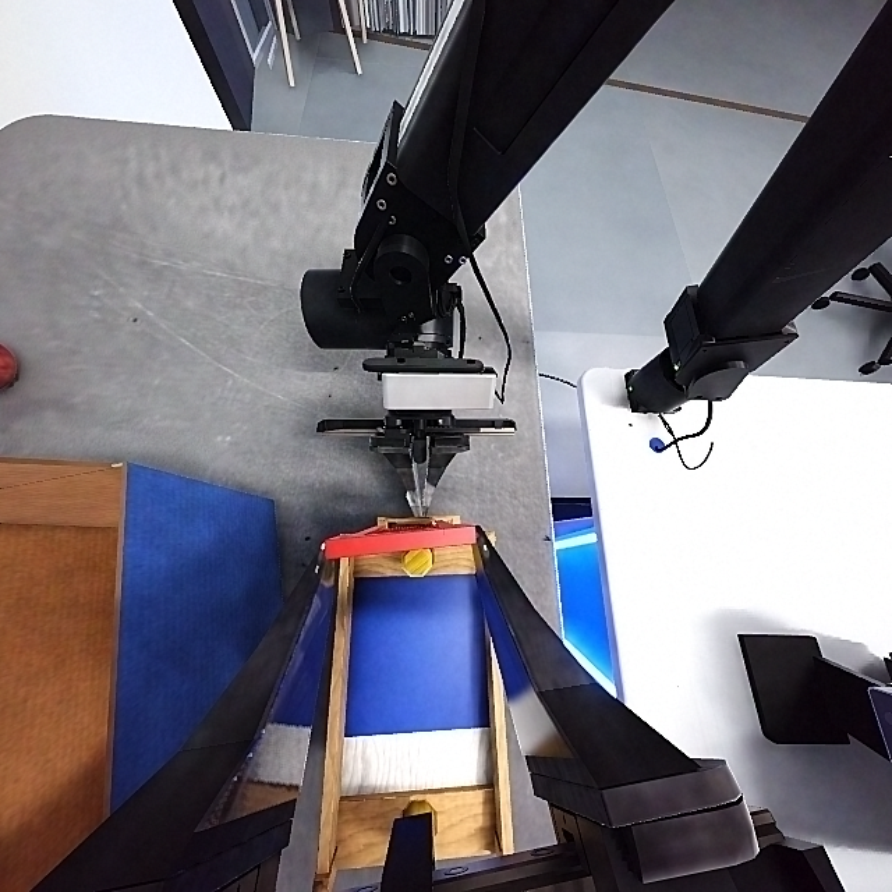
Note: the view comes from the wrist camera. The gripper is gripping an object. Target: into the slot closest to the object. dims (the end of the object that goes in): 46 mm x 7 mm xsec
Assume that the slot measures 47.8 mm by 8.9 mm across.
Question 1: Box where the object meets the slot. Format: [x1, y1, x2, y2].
[340, 450, 490, 600]
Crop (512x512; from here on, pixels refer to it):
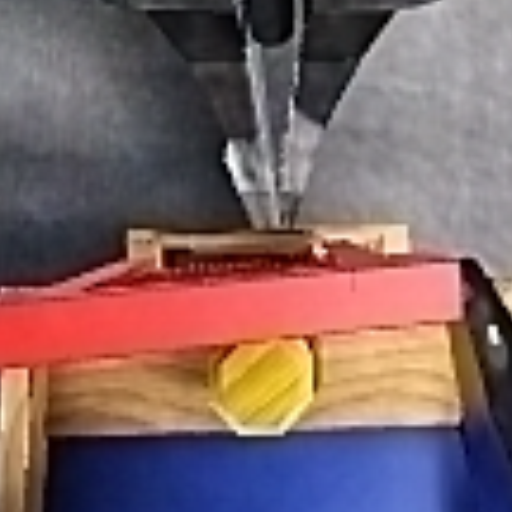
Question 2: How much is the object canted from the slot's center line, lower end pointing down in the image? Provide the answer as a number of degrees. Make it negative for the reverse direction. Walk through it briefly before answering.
Lower end at (237, 266)
50 mm back along its center line: (228, 283)
If it were straight, that would be at (222, 255)
The difference has a component of 28.0 px down in the image
At about 6.43 px/mm, that's 28.0 / 6.43 = 4.4 mm
Its upper end leans asin(4.4 / 50) = 5° that way, so its lower end points up in the image
So: -5
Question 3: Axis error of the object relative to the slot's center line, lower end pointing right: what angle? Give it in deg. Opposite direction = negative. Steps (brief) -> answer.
Lower end at (237, 266)
50 mm back along its center line: (228, 283)
If it were straight, that would be at (222, 255)
The difference has a component of 7.1 px right
At about 6.18 px/mm, that's 7.1 / 6.18 = 1.1 mm
Its upper end leans asin(1.1 / 50) = 1° that way, so its lower end points left
So: -1
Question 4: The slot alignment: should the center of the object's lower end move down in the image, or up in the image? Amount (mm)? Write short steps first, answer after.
Lower end at (237, 266), slot at (268, 261)
Gap along the axis ≈ 8.4 mm
Pushed straight in, it lands at (238, 267)
Its miss has a component of 6.7 px down in the image
Scale that way ≈ 4.79 px/mm
Offset = 6.7 / 4.79 = 1.4 mm
So: up, 1.4 mm
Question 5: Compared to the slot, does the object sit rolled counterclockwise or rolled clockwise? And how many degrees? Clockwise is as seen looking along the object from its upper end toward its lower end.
counterclockwise, 4 deg
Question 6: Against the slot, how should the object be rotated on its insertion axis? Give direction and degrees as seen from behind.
Clockwise 4°
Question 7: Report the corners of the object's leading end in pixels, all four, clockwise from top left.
(130, 264), (339, 244), (341, 267), (131, 288)
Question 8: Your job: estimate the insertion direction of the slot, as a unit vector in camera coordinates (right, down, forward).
[-0.07, 0.30, 0.95]
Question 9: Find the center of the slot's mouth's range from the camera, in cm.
23.1 cm
